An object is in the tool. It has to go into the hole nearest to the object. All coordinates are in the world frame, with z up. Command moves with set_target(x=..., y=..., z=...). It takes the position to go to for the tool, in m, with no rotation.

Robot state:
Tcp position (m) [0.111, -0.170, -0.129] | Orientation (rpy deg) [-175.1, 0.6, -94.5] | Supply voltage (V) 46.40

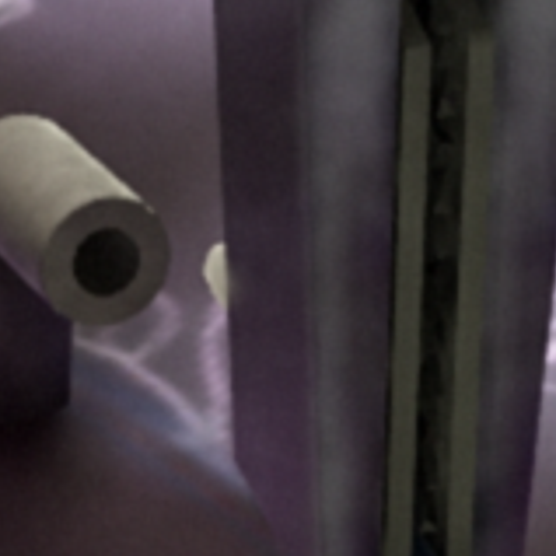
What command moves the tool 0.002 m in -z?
set_target(x=0.111, y=-0.170, z=-0.131)
